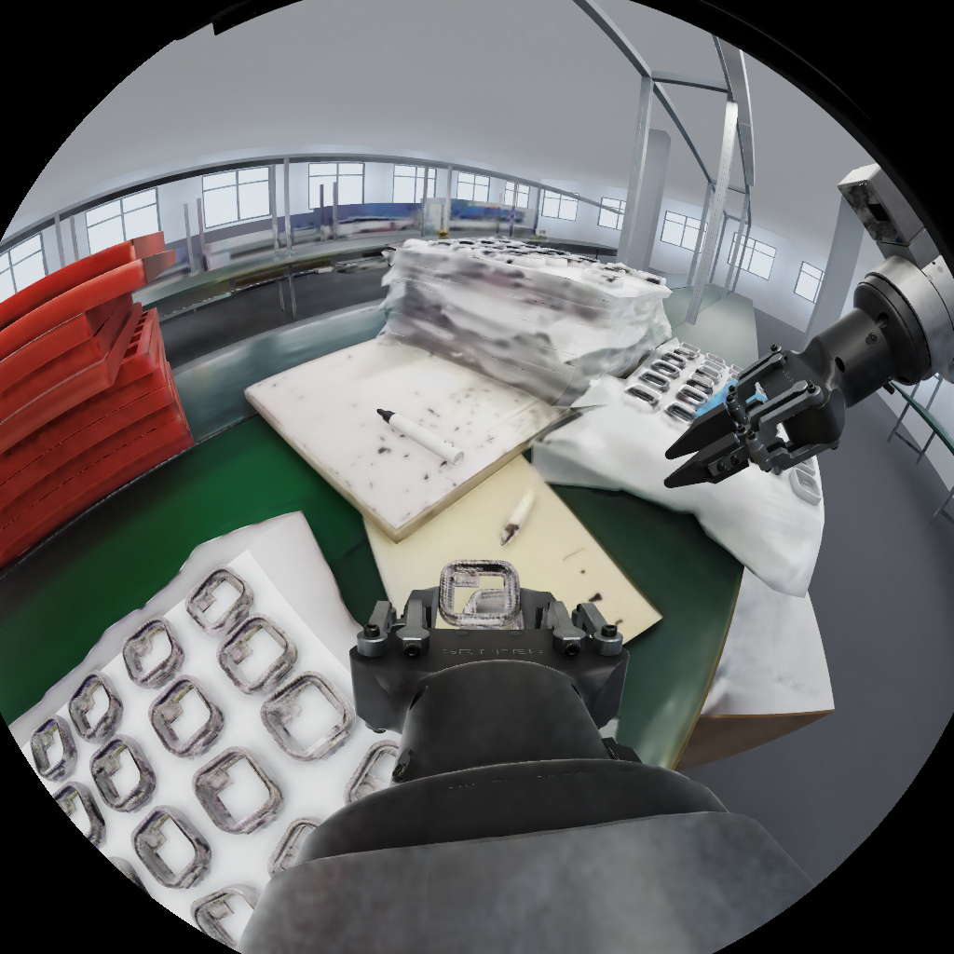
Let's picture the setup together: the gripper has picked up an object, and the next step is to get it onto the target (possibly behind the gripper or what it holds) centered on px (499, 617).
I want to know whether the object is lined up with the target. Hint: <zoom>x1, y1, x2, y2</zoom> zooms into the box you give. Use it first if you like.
<zoom>360, 490, 570, 700</zoom>
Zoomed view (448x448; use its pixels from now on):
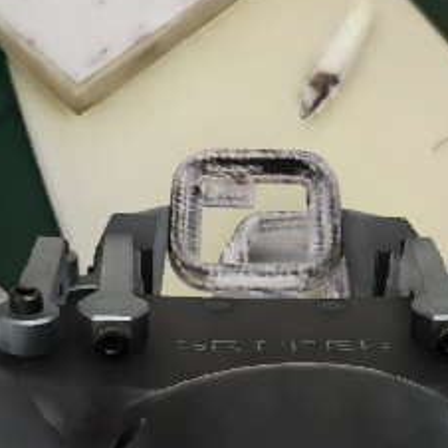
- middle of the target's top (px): [297, 272]
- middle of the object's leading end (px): [254, 227]
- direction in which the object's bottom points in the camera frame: [-0.04, 0.71, 0.70]
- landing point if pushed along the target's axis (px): [248, 268]
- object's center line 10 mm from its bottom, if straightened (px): [257, 209]

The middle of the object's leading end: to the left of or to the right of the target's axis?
left

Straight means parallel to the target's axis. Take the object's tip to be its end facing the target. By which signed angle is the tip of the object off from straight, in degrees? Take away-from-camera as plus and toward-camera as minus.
+4.3°

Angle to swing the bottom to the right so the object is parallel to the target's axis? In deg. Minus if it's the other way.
-1.2
